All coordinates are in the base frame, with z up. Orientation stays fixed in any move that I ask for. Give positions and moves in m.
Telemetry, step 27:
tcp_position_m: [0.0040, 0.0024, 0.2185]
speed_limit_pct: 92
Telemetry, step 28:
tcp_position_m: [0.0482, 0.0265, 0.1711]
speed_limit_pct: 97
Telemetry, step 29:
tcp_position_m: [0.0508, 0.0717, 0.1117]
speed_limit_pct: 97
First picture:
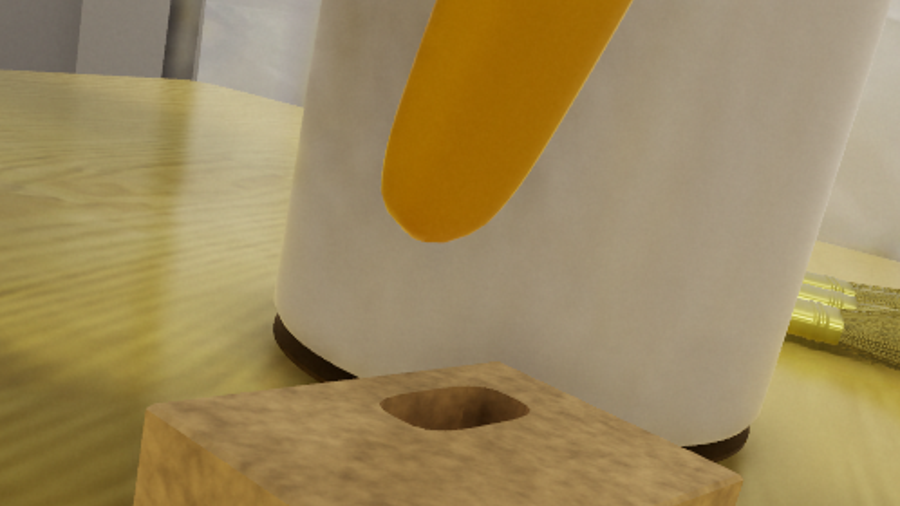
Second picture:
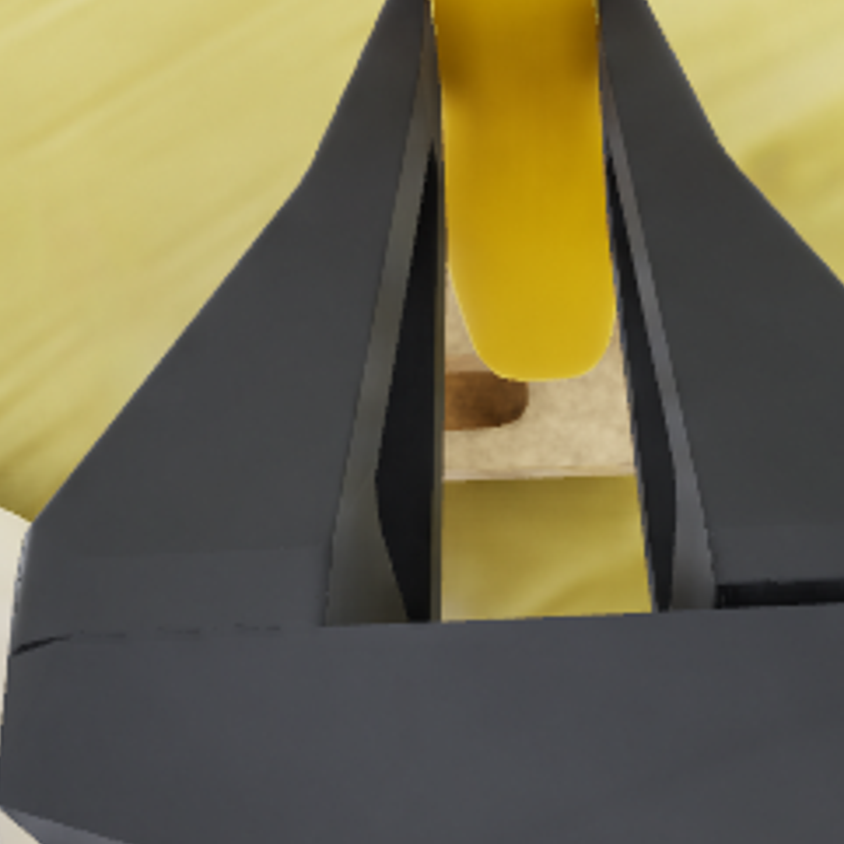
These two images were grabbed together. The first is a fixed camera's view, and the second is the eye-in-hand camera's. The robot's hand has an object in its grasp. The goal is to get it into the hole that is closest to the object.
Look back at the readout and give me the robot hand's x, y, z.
[0.0508, 0.0717, 0.1117]

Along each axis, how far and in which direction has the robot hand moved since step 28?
[0.0026, 0.0452, -0.0594]

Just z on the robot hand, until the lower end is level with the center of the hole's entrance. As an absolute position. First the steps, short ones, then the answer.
Now at [0.0508, 0.0717, 0.1117]
Move by [0.0000, 0.0000, -0.0232]
x: 0.0508 + 0.0000 = 0.0508
y: 0.0717 + 0.0000 = 0.0717
z: 0.1117 - 0.0232 = 0.0885
Final answer: [0.0508, 0.0717, 0.0885]

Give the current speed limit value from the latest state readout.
97%
